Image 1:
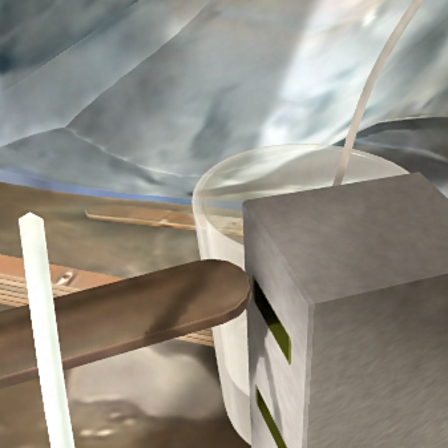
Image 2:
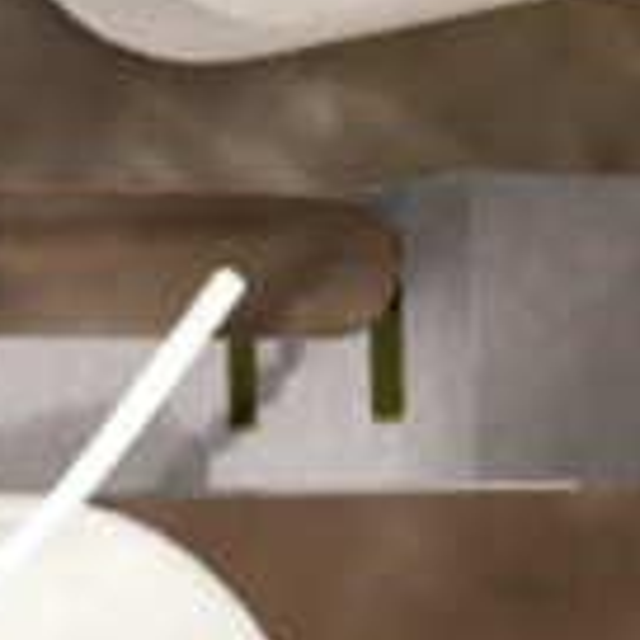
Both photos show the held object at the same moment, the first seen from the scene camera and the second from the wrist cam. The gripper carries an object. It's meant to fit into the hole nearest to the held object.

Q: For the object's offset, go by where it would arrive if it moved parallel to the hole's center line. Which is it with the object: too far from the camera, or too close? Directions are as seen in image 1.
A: Too far from the camera, 1.0 mm.
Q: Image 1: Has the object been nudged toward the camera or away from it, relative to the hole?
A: Away from it
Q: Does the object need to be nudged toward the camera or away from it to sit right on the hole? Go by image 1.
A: Toward it
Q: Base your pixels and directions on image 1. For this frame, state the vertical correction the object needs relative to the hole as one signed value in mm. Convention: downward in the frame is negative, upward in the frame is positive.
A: -5.5 mm
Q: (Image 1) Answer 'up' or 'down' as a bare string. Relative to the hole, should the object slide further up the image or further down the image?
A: down
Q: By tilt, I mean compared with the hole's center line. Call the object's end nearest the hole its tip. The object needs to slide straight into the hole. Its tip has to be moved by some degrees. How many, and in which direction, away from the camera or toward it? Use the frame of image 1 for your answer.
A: 3 degrees, away from the camera.
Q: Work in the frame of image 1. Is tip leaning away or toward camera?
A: toward
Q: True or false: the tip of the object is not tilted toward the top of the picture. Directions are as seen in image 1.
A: False
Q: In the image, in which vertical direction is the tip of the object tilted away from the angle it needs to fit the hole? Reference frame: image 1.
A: Up
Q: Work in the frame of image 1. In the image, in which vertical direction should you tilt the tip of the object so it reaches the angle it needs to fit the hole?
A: Down
